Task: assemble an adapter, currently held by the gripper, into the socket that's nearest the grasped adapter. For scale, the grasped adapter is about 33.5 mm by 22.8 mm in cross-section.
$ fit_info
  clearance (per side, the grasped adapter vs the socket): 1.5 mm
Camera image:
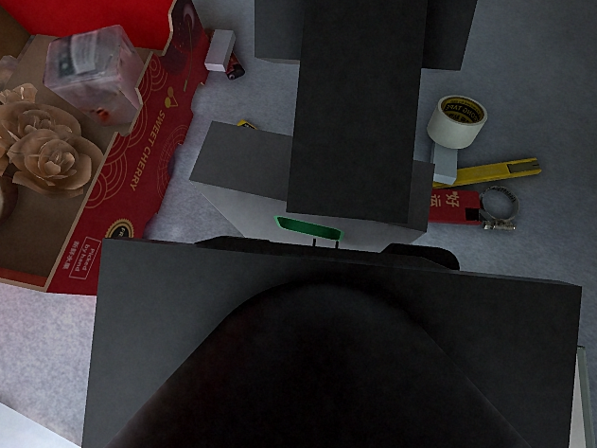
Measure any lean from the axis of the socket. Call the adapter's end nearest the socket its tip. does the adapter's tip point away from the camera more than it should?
yes
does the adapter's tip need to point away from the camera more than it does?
no
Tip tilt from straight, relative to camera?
6° away from the camera.
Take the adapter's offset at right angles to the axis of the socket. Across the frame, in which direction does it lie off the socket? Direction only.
right
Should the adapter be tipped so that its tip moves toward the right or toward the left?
Its tip should move toward the right.
